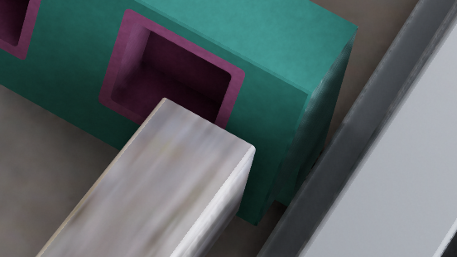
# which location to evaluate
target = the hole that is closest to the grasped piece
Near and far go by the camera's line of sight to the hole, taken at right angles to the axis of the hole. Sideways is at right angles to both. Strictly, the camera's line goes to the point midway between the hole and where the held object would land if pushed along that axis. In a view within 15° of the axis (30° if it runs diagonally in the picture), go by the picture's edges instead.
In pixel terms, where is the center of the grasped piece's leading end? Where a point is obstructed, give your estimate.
(200, 155)
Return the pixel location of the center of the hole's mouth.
(169, 87)
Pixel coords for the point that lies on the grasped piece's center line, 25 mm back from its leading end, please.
(139, 235)
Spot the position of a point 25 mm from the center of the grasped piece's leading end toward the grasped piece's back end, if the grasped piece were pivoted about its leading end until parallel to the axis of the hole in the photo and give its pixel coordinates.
(146, 229)
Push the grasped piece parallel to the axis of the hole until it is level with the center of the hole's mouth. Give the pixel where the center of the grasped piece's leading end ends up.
(220, 128)
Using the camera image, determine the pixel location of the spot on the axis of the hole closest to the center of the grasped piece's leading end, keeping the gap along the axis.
(149, 112)
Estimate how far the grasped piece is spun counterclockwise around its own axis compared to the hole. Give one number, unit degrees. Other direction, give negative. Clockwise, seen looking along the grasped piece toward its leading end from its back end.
2.6
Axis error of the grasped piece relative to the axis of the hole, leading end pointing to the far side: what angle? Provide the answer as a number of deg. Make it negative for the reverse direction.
-6.7
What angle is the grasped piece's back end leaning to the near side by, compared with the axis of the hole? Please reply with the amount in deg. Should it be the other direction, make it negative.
-6.7
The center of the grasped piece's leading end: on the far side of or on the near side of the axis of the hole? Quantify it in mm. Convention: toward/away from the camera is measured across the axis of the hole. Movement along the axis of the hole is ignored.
far side, 0.8 mm
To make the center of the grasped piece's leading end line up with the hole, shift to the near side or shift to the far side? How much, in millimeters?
near side, 0.8 mm
